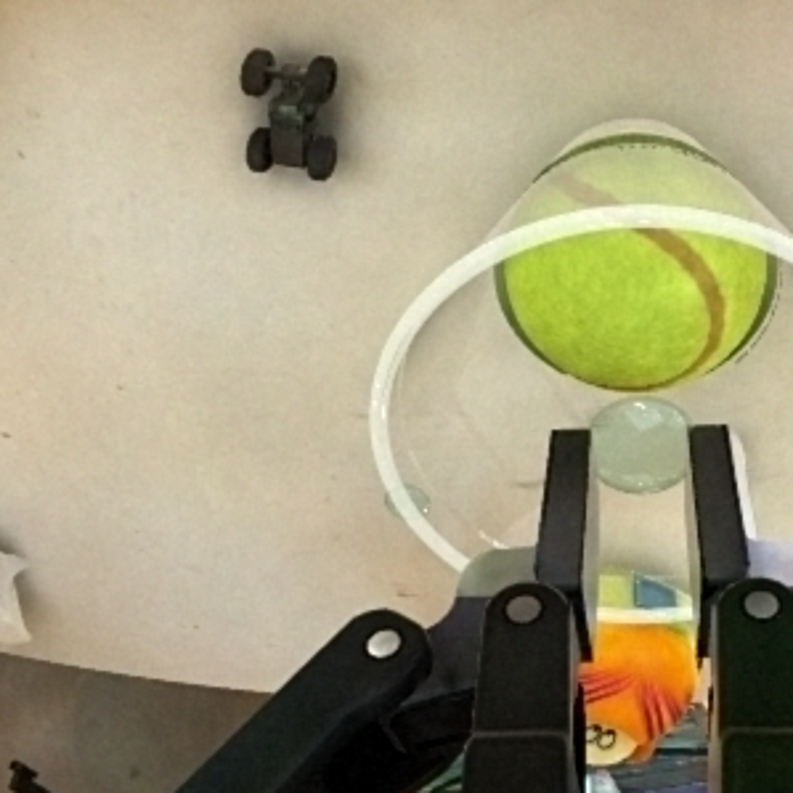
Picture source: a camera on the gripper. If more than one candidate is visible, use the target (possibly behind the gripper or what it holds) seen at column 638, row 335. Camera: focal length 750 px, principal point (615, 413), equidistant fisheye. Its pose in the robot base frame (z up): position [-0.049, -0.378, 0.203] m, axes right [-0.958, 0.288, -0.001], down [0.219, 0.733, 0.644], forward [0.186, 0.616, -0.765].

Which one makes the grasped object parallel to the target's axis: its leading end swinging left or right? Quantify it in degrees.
0 degrees

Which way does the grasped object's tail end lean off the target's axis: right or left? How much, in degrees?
0 degrees

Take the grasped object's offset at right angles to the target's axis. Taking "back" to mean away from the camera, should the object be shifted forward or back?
forward

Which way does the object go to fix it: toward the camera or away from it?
Toward the camera, 2 mm.

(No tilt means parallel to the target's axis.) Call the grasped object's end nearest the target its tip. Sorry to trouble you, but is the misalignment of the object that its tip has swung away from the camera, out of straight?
Yes

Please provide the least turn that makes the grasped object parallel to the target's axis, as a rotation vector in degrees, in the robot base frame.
[-6, 1, 0]

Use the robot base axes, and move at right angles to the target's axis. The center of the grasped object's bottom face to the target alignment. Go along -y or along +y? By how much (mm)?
-y, 1 mm

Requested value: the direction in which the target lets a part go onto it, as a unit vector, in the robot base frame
[0.00, 0.00, -1.00]

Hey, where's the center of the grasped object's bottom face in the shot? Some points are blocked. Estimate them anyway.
(641, 436)

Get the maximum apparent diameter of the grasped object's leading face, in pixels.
109 px

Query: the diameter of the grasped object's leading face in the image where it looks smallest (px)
88 px

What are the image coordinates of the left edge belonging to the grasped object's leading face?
(586, 438)

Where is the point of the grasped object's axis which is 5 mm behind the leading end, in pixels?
(641, 453)

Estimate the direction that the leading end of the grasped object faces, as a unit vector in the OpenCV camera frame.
[0.01, -0.56, 0.83]

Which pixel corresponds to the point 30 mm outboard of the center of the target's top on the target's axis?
(642, 428)

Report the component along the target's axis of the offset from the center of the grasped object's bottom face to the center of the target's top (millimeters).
30 mm

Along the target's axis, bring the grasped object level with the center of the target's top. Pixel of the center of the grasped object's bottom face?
(637, 341)

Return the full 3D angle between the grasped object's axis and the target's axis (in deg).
6 degrees
